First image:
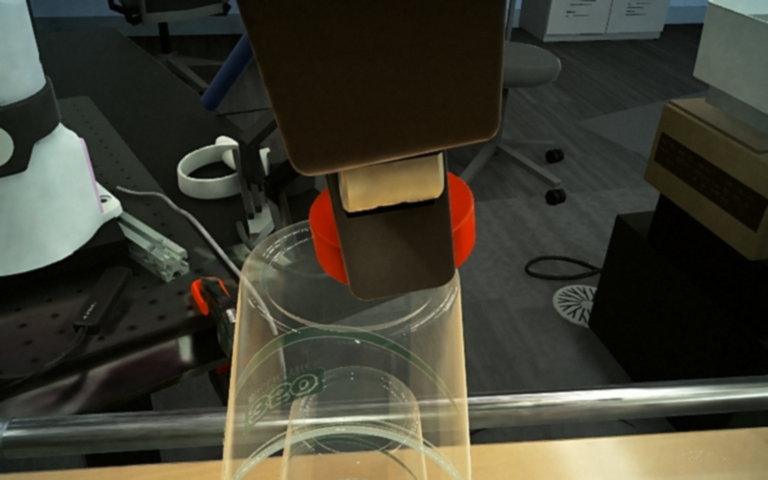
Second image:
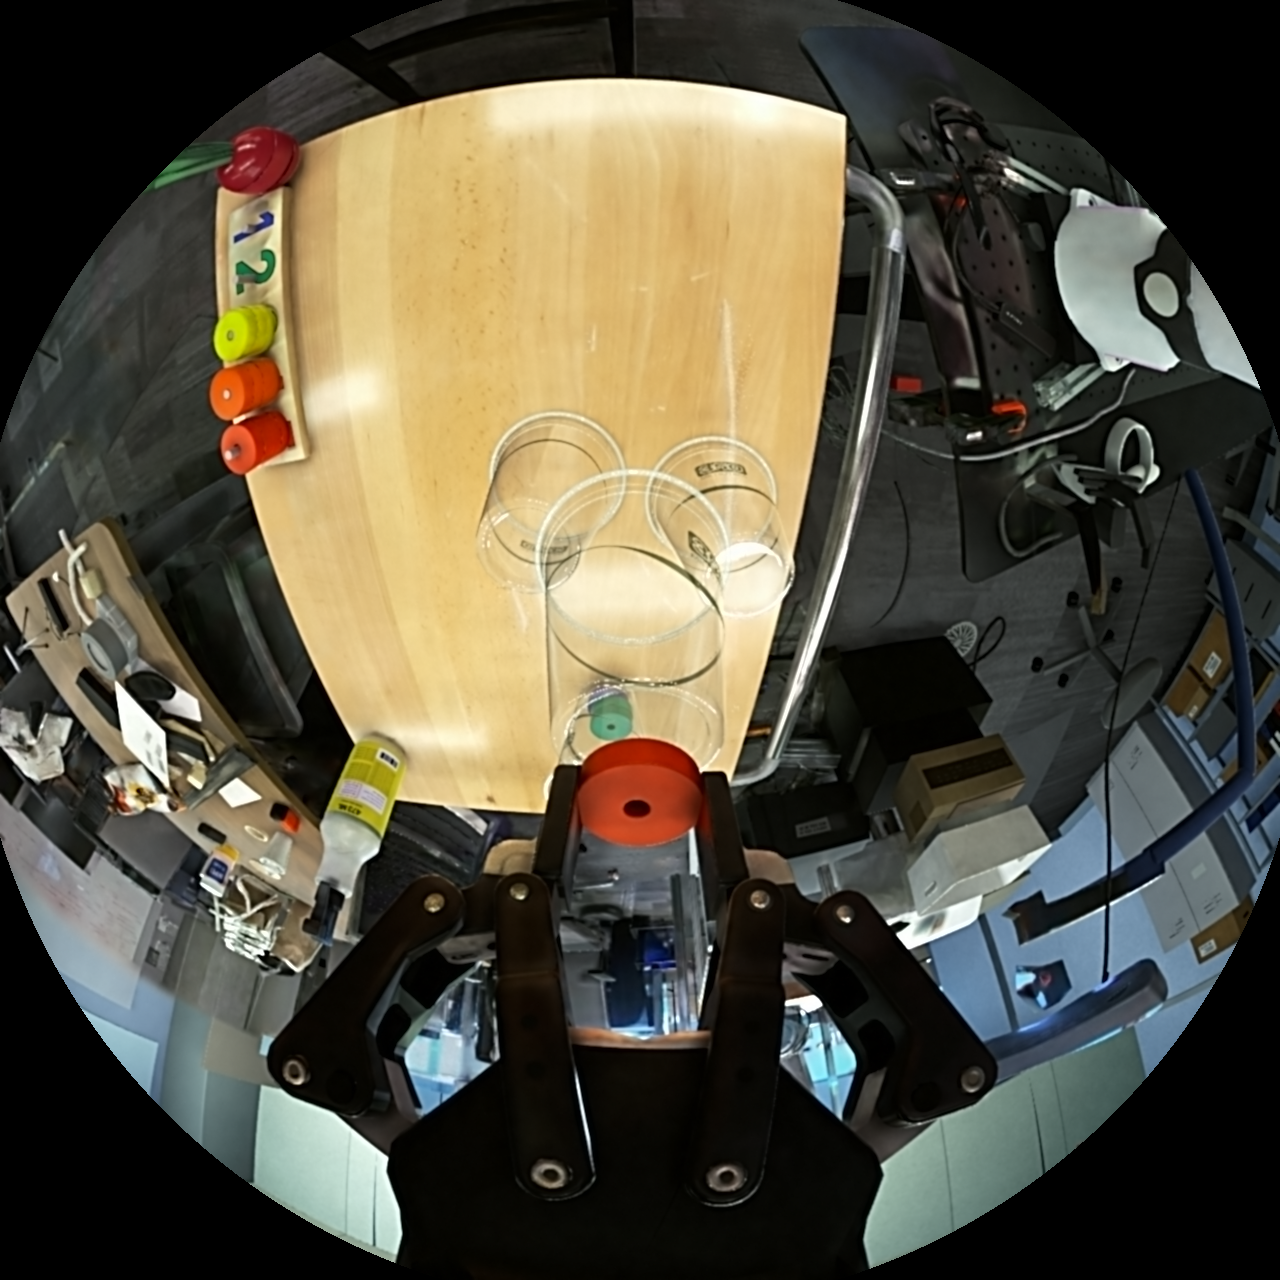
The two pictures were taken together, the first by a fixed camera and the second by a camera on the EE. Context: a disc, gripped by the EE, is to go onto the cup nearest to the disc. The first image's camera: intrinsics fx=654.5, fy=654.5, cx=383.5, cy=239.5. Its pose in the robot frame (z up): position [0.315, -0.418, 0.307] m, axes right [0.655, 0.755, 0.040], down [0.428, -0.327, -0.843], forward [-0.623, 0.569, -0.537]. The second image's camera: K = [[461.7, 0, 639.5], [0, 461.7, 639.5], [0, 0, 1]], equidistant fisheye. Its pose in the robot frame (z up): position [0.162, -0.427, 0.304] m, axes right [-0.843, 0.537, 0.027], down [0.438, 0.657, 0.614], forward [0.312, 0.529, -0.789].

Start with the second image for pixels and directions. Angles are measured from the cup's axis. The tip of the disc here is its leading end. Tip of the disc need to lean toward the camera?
Yes

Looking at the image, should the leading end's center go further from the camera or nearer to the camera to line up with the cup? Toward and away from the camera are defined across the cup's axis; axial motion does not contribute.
nearer

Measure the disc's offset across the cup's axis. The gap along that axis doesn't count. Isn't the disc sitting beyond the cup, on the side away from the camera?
Yes
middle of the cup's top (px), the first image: (350, 276)
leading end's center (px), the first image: (395, 240)
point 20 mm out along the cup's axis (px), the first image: (351, 203)
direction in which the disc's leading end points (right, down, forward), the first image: [0.12, 0.81, 0.57]
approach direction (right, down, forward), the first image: [-0.04, 0.84, 0.54]
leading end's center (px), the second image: (639, 783)
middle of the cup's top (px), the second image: (638, 736)
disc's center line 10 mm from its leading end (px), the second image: (639, 808)
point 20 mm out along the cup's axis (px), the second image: (640, 793)
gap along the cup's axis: 9.7 mm
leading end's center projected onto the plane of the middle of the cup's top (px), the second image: (638, 757)
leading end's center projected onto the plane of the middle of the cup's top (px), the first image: (393, 274)
